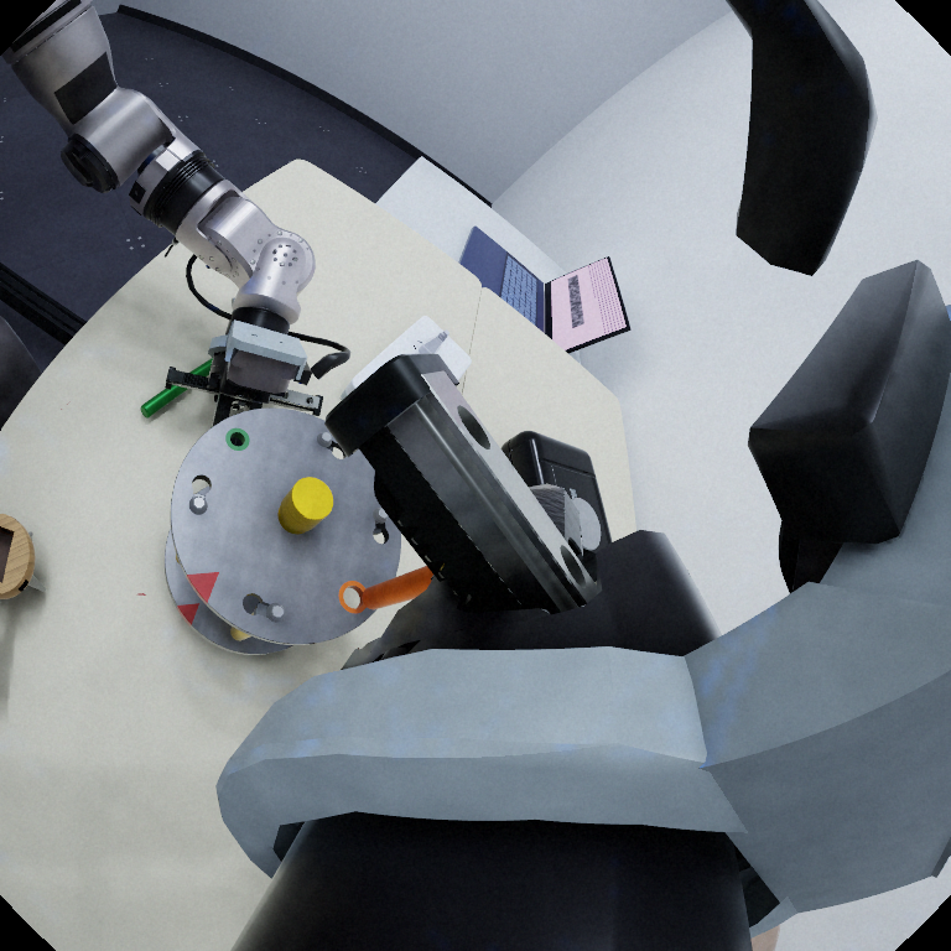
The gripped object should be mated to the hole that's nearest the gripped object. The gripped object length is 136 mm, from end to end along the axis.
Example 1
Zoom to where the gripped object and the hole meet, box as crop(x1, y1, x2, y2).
crop(300, 530, 430, 660)
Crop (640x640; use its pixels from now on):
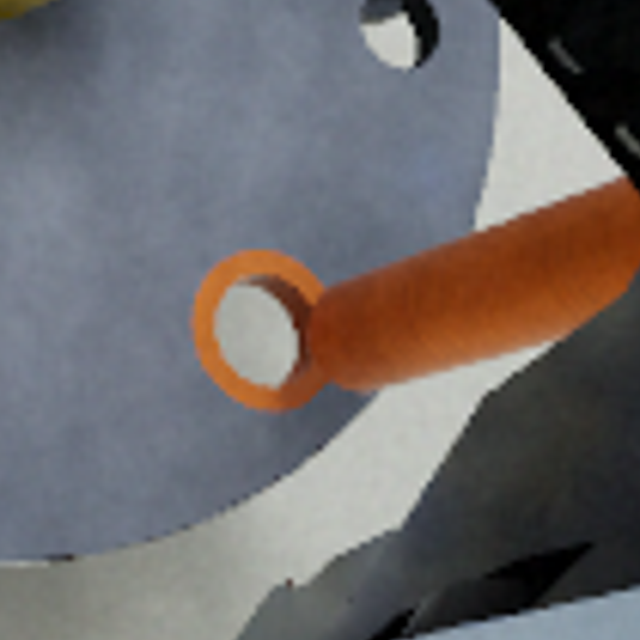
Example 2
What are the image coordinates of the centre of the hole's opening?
[267, 330]
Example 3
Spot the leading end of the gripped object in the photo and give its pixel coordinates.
[342, 341]
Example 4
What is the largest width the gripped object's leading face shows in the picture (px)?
93
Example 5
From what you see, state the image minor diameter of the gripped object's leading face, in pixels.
81
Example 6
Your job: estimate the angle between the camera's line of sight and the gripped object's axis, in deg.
28
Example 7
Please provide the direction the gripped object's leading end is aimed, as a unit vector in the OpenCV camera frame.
[-0.64, 0.37, 0.68]
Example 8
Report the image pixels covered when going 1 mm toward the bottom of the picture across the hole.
9.2
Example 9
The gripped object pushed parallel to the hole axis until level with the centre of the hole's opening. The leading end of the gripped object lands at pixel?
[297, 358]
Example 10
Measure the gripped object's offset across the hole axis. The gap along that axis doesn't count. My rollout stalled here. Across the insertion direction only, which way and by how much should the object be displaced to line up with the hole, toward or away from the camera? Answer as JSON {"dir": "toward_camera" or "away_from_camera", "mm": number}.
{"dir": "toward_camera", "mm": 2}
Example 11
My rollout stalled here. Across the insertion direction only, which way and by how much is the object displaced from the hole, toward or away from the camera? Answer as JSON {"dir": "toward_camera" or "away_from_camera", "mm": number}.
{"dir": "away_from_camera", "mm": 2}
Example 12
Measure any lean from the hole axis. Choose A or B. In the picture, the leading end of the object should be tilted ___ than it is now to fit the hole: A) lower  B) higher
A
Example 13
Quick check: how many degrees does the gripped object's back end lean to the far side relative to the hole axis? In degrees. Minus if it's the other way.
-1
